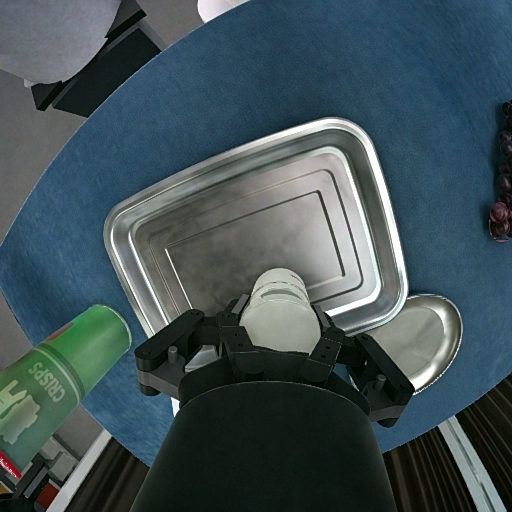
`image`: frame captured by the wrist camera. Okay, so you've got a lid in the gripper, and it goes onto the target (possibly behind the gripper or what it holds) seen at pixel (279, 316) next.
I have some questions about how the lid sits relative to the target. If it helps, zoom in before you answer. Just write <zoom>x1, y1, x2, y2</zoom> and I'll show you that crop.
<zoom>210, 260, 340, 390</zoom>
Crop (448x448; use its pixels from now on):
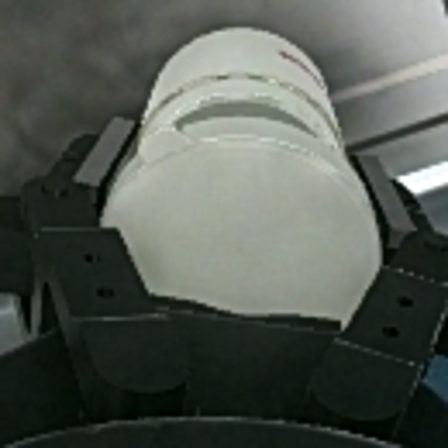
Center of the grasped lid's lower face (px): [237, 242]
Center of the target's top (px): [237, 193]
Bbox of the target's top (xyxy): [130, 92, 346, 284]
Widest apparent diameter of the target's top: 216 px
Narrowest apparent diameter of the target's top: 190 px
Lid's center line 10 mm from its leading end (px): [237, 269]
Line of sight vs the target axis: 27.3 deg
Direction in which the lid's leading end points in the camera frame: [0.10, -0.23, 0.97]
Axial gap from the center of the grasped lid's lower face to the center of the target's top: 16.9 mm
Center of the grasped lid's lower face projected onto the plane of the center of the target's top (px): [238, 201]
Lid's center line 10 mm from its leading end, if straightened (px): [237, 269]
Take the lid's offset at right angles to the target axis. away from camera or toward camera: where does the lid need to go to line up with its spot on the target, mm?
toward camera, 2.0 mm
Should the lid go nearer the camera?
Yes
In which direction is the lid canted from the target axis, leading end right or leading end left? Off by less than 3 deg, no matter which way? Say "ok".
ok
